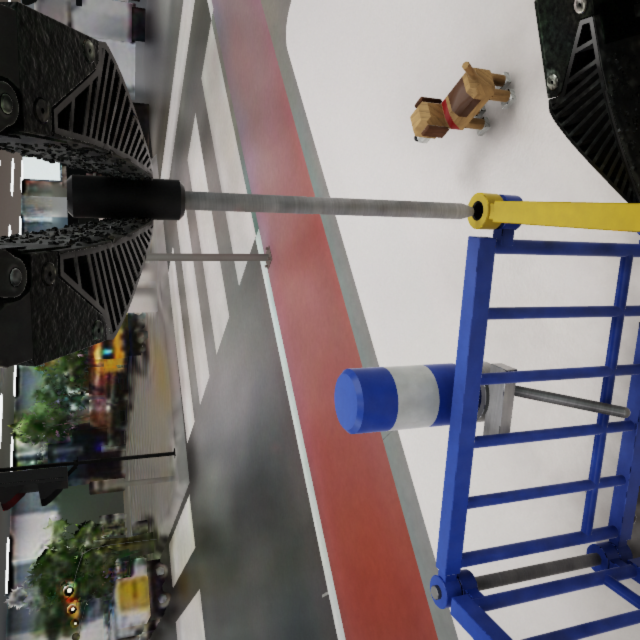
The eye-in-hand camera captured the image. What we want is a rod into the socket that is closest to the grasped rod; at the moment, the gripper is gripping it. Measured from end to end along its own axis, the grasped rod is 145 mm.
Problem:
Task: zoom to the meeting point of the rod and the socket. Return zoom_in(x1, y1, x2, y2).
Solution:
zoom_in(380, 160, 500, 280)
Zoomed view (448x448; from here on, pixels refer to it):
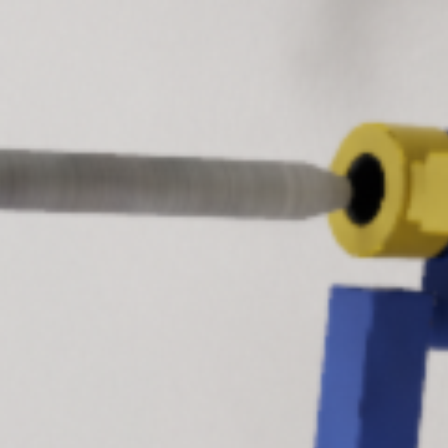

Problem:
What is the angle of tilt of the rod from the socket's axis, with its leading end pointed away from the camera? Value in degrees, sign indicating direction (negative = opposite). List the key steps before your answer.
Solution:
Leading end at [342, 193]
30 mm back along its center line: [83, 182]
If it were straight, that would be at [87, 179]
The difference has a component of 3.7 px farther from the camera
At about 4.92 px/mm, that's 3.7 / 4.92 = 0.8 mm
Its back end leans asin(0.8 / 30) = 2° that way, so its leading end points closer to the camera
Answer: -2

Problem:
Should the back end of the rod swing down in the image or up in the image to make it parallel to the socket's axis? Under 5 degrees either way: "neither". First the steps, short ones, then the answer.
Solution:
Leading end at [342, 193]
30 mm back along its center line: [83, 182]
If it were straight, that would be at [87, 179]
The difference has a component of 3.9 px down in the image
At about 10.28 px/mm, that's 3.9 / 10.28 = 0.4 mm
Its back end leans asin(0.4 / 30) = 1° that way, so its leading end points up in the image
Answer: neither
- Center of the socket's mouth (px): [363, 189]
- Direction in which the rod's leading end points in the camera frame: [0.94, -0.03, 0.34]

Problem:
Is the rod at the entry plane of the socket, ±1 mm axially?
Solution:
No
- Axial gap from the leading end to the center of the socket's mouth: 3.6 mm
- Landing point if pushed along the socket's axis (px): [371, 194]
